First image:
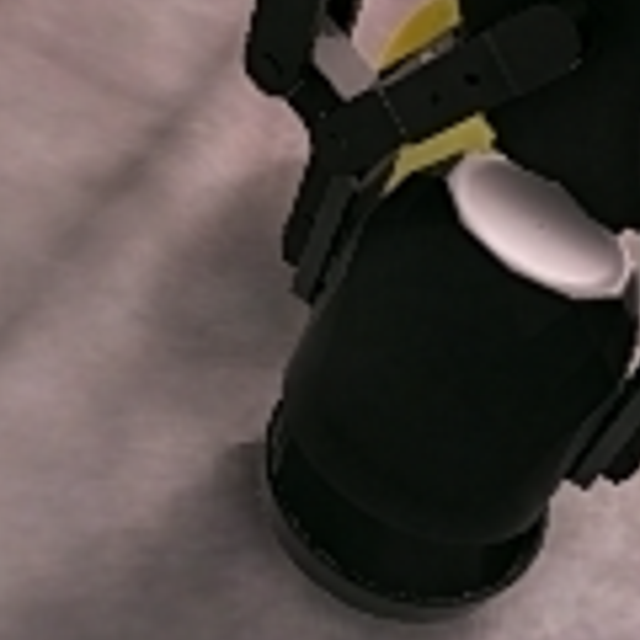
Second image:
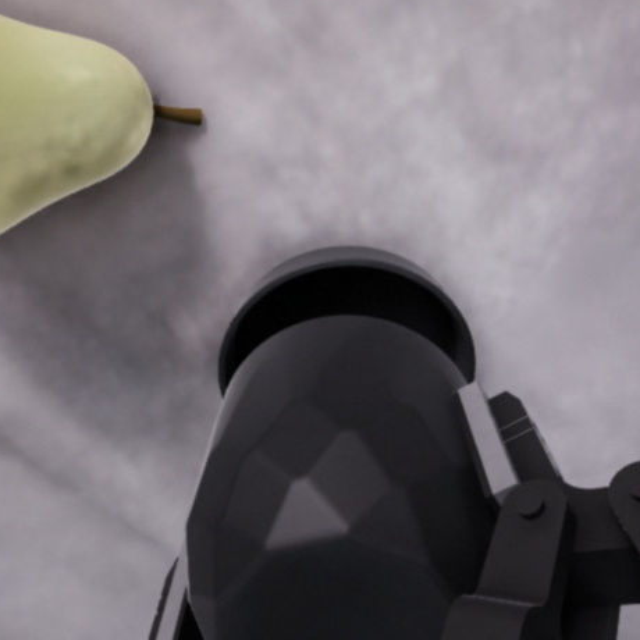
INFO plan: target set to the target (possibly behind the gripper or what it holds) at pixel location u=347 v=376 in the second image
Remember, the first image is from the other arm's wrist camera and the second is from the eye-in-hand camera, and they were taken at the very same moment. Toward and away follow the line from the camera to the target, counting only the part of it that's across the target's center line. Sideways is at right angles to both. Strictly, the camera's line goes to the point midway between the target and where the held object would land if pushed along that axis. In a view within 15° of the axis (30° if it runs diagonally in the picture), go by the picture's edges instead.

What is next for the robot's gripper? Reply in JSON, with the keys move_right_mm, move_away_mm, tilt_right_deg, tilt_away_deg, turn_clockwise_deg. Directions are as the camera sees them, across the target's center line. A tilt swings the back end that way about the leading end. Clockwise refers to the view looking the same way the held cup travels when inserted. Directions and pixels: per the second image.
{"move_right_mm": 1.4, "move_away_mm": -4.7, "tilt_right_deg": 4, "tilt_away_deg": 8, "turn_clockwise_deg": 0}
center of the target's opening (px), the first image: (413, 474)
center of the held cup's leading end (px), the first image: (422, 429)
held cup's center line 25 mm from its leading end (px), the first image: (462, 361)
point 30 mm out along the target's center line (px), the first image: (450, 409)
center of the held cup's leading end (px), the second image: (348, 435)
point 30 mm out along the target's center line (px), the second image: (353, 441)
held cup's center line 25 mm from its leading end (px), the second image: (346, 492)
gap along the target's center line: 21.9 mm
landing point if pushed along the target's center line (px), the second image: (344, 388)
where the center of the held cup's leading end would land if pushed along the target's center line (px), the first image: (397, 475)
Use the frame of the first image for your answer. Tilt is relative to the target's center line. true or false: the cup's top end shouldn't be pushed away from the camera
true
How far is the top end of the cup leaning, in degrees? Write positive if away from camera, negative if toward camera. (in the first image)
+9°
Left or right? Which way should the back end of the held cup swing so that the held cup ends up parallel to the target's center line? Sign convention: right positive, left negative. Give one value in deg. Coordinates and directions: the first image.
-1
